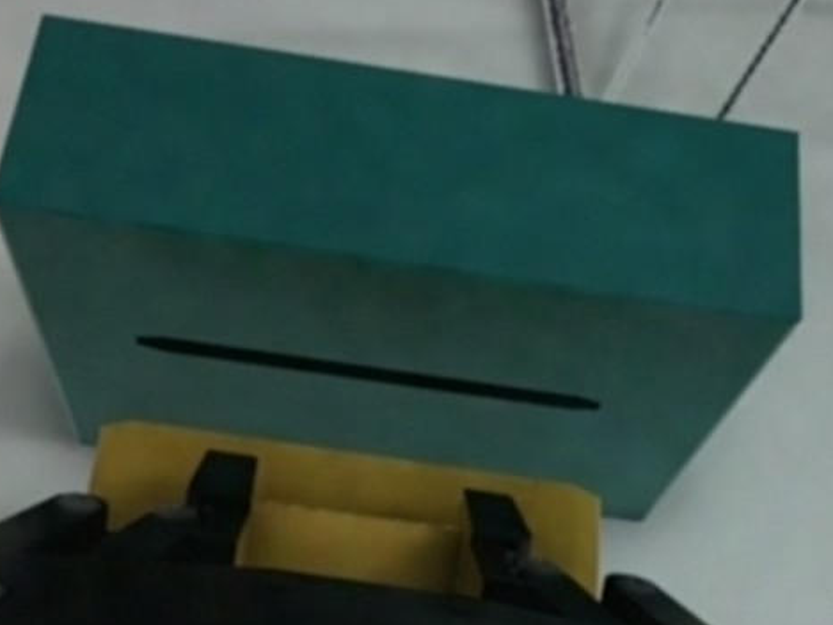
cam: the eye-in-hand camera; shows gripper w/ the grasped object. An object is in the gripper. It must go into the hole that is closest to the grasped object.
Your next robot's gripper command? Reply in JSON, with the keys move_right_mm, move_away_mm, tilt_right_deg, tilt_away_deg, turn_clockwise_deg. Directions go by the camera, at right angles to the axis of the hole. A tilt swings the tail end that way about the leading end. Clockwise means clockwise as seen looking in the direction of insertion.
{"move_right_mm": 0.4, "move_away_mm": 7.4, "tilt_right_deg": -1, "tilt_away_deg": 5, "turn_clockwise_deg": -2}
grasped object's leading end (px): (356, 458)
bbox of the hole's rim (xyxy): [134, 332, 603, 413]
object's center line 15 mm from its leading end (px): (344, 554)
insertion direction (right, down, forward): [0.11, -0.91, 0.39]
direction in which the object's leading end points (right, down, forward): [0.09, -0.88, 0.46]
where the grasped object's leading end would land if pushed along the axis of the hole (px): (370, 350)
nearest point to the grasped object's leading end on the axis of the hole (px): (356, 478)
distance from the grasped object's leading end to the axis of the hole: 7.4 mm
